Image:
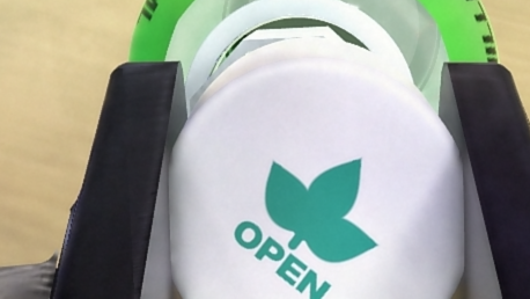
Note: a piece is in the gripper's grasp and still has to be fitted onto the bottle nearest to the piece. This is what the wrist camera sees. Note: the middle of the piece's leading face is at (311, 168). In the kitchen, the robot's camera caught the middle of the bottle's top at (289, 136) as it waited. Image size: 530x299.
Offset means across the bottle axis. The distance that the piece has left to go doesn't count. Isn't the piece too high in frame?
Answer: No

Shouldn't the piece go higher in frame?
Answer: Yes

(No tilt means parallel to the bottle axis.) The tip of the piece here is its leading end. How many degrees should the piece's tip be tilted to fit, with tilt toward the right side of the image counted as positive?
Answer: 3°

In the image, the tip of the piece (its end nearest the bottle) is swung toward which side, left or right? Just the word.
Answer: left

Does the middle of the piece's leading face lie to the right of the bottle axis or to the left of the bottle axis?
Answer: Right

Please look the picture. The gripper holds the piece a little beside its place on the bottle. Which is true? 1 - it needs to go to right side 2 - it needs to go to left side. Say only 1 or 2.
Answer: 2
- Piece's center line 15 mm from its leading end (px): (313, 200)
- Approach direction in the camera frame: [0.11, 0.00, 0.99]

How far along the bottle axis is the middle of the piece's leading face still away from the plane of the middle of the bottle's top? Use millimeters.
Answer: Unclear when looking along the axis: roughly 0 to 11 mm. A look from the side would settle it.
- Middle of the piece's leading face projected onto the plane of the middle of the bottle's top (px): (312, 162)
